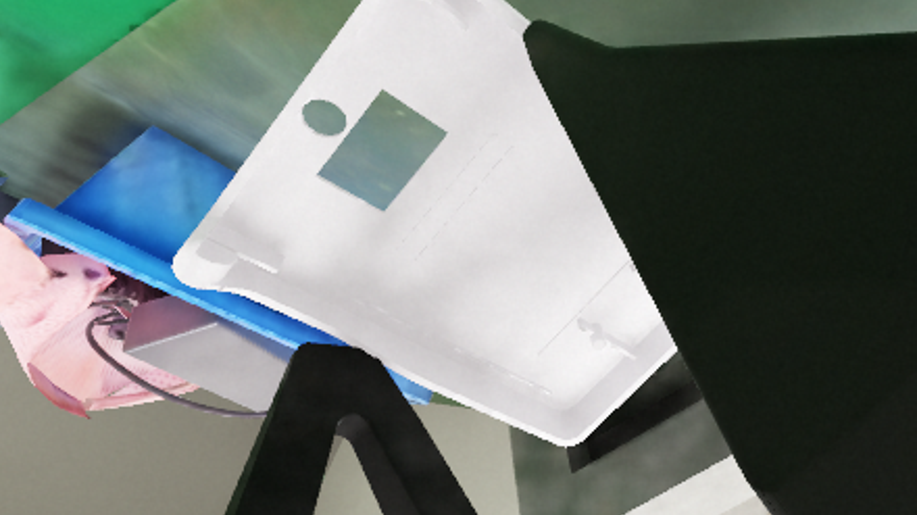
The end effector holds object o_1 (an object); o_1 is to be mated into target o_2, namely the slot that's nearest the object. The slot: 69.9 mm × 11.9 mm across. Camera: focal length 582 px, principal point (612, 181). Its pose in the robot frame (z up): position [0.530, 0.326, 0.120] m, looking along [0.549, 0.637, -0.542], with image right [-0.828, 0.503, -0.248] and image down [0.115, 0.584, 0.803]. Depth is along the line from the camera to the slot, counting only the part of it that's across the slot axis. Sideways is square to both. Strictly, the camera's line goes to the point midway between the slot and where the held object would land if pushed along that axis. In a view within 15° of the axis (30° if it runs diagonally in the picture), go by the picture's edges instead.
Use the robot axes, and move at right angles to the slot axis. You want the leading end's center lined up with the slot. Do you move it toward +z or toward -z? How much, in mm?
3.0 mm +z

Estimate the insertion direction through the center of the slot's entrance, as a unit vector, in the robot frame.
[-0.01, 1.00, 0.00]

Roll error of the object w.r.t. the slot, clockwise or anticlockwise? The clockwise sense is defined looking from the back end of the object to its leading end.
anticlockwise

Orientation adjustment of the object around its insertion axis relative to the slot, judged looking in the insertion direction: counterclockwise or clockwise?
clockwise

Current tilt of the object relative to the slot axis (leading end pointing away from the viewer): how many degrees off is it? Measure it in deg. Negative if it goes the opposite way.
-14

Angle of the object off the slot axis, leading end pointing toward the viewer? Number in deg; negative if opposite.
14

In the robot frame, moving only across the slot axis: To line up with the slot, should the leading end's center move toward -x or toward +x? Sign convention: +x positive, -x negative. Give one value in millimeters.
5.3

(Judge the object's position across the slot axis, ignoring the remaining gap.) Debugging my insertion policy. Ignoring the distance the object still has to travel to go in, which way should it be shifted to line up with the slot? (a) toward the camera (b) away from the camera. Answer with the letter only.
b

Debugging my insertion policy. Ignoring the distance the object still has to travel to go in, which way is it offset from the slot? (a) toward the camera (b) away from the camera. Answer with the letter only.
a

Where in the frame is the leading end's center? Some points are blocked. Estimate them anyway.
(668, 339)

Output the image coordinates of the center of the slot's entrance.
(682, 383)

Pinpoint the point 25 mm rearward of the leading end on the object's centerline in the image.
(583, 288)

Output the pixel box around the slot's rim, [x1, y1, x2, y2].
[562, 291, 821, 474]

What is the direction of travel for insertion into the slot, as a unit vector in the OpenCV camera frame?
[0.51, 0.58, 0.63]

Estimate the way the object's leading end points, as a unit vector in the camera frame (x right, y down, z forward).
[0.72, 0.53, 0.44]

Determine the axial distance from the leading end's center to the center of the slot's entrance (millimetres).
19.8

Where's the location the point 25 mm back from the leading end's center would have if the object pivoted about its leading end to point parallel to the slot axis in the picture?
(610, 285)

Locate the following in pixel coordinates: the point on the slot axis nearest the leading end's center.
(644, 351)

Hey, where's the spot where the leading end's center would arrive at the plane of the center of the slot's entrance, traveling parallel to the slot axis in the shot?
(704, 372)
